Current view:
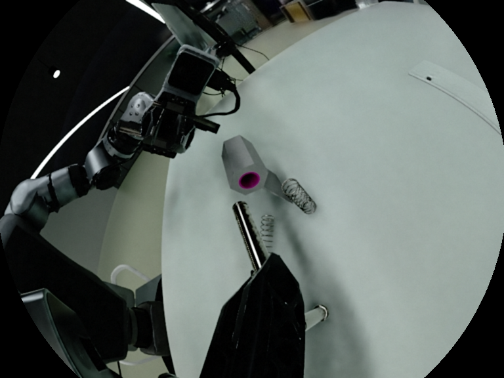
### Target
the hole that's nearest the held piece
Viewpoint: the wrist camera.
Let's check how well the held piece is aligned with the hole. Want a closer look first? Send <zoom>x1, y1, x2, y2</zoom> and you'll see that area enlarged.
<zoom>180, 170, 290, 280</zoom>
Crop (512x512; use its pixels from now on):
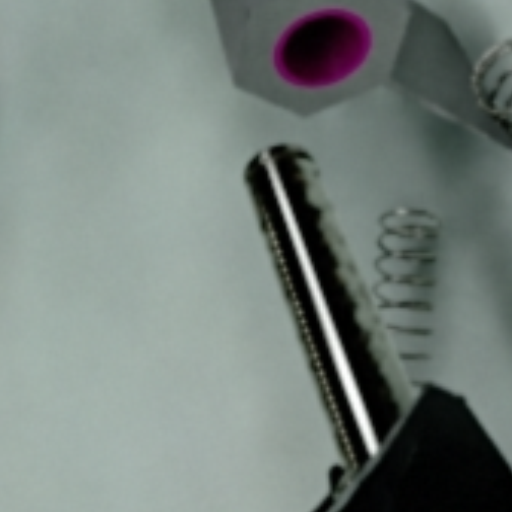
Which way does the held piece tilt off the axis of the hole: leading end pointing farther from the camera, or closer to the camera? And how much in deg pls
farther, 2°
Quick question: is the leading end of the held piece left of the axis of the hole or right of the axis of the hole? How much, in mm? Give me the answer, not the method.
left, 14.3 mm
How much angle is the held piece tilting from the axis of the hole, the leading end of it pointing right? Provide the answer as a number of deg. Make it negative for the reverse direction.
-3
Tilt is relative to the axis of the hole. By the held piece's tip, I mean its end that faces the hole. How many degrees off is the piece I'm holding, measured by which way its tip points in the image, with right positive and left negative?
-3°
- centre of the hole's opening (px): (323, 49)
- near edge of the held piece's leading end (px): (267, 144)
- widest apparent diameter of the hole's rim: 86 px
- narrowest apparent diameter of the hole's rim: 62 px
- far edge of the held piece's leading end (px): (287, 189)
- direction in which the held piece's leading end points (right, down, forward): [-0.31, -0.63, 0.71]
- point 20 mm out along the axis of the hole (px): (354, 125)
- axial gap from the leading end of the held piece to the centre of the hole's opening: 24.7 mm
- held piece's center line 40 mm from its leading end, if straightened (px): (347, 385)
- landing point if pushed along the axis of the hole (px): (247, 68)
